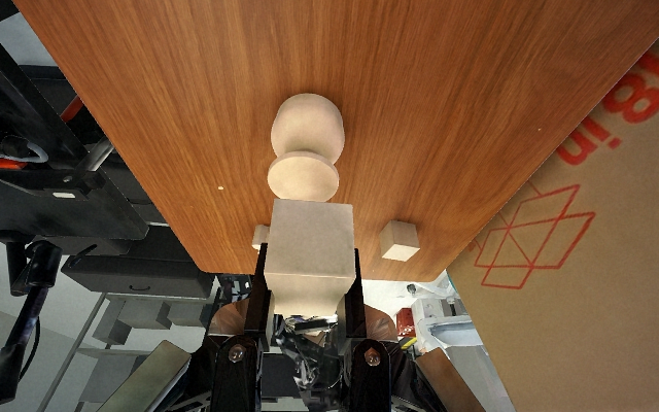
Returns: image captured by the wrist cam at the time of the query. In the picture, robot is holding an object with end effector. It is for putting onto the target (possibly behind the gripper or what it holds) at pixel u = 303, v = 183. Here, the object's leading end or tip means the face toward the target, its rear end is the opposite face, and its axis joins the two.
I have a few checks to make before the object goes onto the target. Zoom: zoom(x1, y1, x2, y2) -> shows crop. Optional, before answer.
zoom(130, 30, 410, 310)
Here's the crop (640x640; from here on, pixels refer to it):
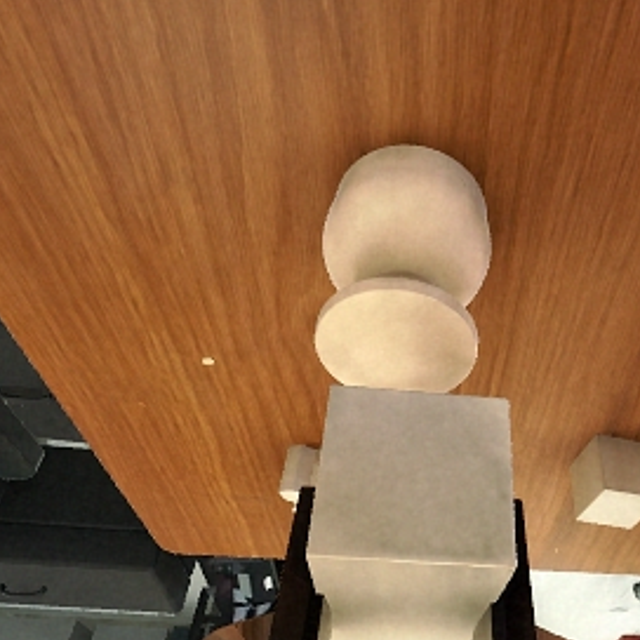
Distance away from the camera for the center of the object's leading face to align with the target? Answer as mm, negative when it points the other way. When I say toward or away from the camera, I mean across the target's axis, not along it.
6
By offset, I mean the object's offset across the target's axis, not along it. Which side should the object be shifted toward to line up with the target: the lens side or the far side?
the far side
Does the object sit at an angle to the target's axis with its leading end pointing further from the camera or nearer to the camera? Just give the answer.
Nearer
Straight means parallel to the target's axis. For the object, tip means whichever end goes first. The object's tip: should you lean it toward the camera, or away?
away
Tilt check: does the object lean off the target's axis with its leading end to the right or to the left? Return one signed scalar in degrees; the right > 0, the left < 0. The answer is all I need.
-1
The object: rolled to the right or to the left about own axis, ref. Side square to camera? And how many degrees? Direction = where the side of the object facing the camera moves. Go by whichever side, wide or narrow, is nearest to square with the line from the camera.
1° right
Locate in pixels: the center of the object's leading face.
(411, 473)
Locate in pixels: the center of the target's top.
(396, 352)
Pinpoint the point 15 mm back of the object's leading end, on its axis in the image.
(406, 544)
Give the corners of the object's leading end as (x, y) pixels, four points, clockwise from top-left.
(330, 382), (509, 397), (464, 532), (344, 524)
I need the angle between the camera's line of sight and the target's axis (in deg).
47
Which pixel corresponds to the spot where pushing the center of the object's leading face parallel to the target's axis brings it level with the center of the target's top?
(421, 336)
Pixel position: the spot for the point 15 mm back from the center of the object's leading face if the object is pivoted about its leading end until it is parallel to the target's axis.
(406, 541)
